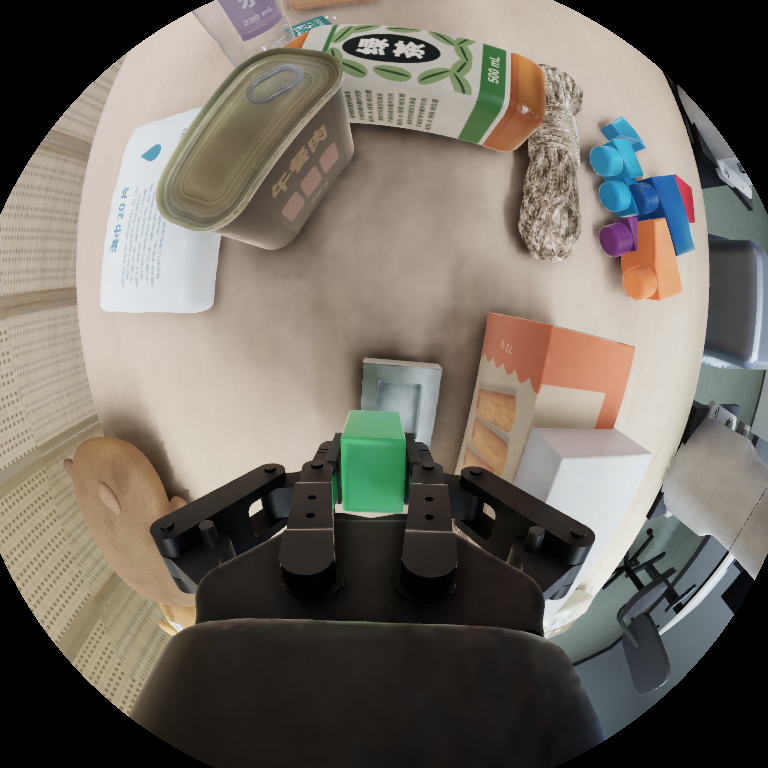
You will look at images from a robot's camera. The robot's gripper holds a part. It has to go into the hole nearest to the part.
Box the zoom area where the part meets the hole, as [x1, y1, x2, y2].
[280, 320, 470, 510]
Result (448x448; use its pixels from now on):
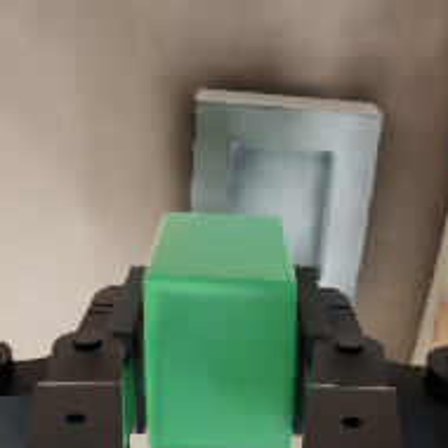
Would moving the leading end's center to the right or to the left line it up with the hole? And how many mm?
right, 15.0 mm
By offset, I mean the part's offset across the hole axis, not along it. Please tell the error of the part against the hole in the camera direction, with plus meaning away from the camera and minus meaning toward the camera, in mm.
+5.5 mm
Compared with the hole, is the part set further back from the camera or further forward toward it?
Further back
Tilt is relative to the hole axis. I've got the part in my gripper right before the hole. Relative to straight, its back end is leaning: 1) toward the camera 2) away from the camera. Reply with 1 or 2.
1
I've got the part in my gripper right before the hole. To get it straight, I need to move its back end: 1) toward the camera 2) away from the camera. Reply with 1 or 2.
2
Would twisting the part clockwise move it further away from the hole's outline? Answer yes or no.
No
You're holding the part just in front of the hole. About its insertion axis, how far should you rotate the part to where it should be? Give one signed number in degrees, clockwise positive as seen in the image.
+3°
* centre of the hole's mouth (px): [278, 215]
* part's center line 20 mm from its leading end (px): [221, 327]
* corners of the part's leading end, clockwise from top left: [163, 210], [285, 213], [277, 361], [164, 359]
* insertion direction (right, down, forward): [-0.01, -0.30, 0.95]
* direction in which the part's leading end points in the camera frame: [-0.02, -0.21, 0.98]
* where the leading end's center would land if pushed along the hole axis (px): [225, 235]
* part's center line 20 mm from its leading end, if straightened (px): [221, 335]
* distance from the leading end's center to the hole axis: 16.0 mm
